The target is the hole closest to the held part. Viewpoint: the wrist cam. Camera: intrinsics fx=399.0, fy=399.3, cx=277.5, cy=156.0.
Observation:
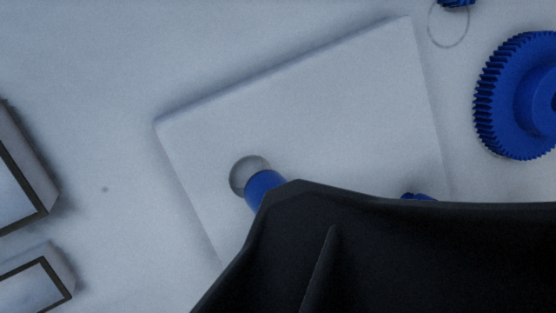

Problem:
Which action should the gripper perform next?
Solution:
Tilt the held part's back end 3° up in the image, pivoting on its leading end. Move the held part 2.5 mm left and 2.6 mm up in the image. Then push it straight in.
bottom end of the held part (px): (264, 190)
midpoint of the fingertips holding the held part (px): (298, 205)
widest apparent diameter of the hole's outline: 46 px
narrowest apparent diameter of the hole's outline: 42 px
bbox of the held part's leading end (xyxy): [243, 169, 285, 211]
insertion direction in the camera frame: [-0.34, -0.24, 0.91]
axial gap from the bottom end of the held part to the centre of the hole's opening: 8.2 mm
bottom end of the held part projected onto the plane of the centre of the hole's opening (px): (258, 183)
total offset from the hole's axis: 3.6 mm
